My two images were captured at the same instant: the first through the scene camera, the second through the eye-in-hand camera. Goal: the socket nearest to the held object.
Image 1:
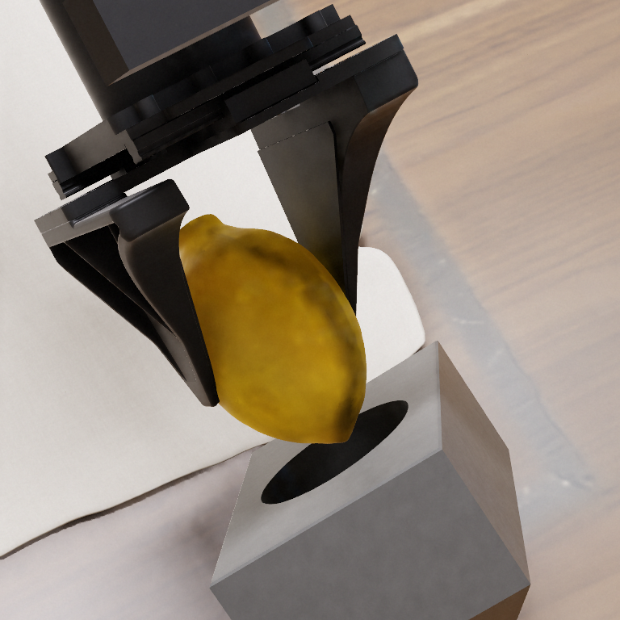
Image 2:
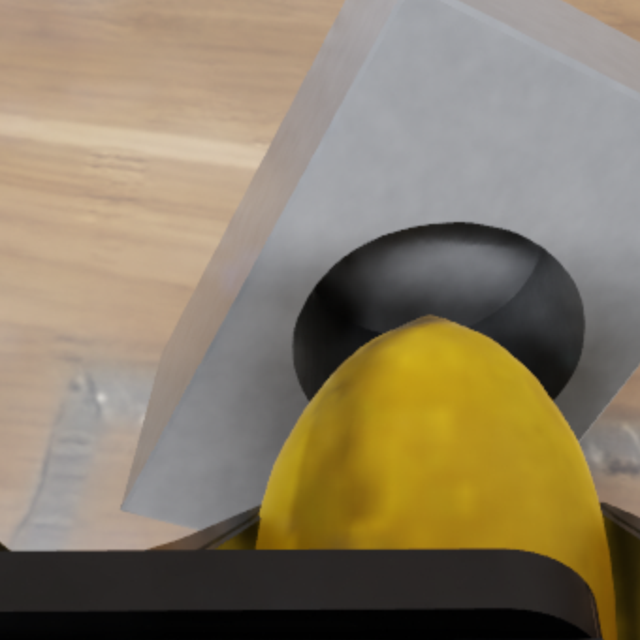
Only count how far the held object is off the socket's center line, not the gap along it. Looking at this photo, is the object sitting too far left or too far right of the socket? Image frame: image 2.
It's sitting too far left.
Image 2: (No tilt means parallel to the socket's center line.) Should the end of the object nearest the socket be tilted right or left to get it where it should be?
left
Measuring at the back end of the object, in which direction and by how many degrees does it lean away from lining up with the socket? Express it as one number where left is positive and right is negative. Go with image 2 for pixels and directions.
+8°
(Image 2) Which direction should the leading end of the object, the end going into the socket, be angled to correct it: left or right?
left
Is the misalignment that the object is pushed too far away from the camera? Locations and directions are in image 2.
No
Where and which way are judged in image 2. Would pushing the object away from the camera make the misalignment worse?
No
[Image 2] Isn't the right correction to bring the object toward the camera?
No
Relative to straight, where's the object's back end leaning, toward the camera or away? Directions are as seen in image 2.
It's leaning away from the camera.
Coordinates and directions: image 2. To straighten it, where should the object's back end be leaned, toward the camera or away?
It should be leaned toward the camera.
